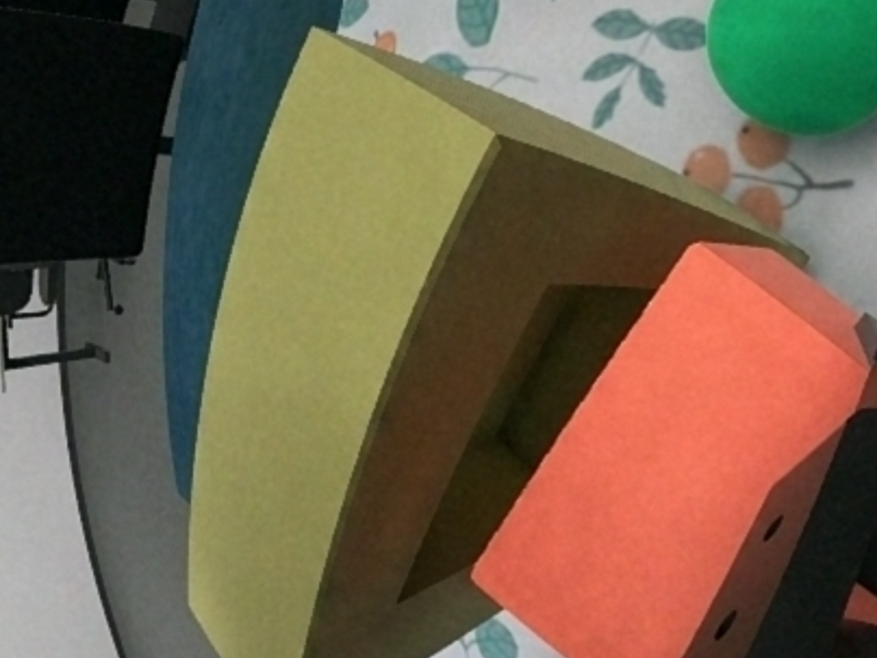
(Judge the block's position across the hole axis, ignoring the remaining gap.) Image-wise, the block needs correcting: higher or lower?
Lower

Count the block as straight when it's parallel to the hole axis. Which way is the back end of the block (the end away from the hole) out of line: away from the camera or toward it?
Away from the camera

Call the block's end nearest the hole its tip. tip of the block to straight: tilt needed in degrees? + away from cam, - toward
+8°

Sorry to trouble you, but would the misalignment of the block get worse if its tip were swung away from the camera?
No
